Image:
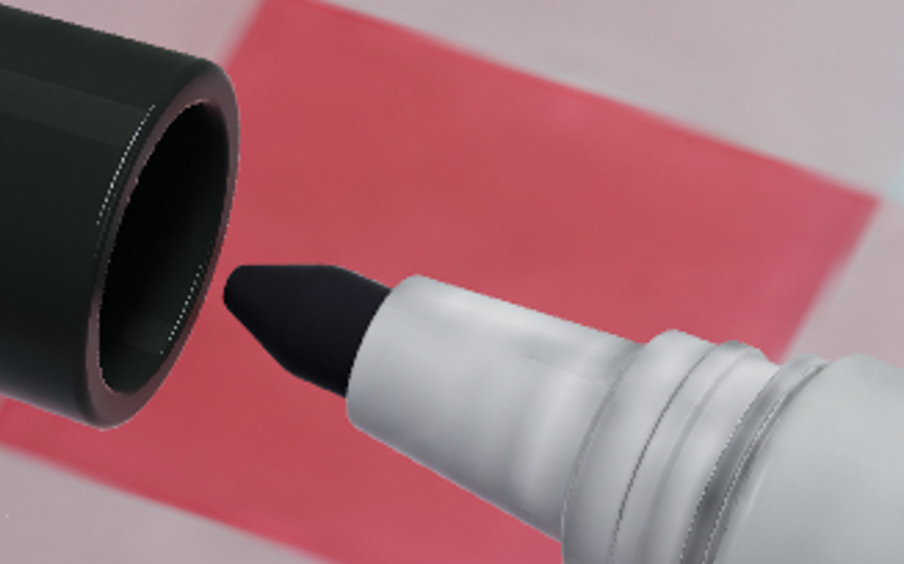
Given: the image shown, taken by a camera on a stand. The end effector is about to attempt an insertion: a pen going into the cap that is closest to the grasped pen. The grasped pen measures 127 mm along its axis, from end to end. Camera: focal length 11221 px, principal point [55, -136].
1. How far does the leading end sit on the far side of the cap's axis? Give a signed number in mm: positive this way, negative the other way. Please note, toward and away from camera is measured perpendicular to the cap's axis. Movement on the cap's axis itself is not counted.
4.8

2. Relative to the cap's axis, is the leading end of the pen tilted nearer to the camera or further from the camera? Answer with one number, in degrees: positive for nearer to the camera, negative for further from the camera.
-1.2

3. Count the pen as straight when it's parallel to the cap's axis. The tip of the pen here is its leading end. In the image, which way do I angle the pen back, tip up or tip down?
Tip down

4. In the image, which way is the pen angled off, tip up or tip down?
Tip up

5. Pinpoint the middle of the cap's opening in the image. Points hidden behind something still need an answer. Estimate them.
[163, 247]

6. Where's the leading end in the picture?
[230, 283]

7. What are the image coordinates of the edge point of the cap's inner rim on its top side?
[208, 104]

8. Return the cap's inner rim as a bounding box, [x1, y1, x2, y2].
[100, 105, 225, 390]

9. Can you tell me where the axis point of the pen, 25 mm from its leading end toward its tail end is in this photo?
[748, 506]

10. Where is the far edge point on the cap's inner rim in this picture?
[206, 261]

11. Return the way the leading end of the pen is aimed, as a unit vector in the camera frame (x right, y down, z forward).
[-0.87, -0.36, 0.34]

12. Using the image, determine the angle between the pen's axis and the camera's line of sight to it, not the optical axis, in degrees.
71.5°

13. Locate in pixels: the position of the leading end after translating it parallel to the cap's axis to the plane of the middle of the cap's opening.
[191, 271]
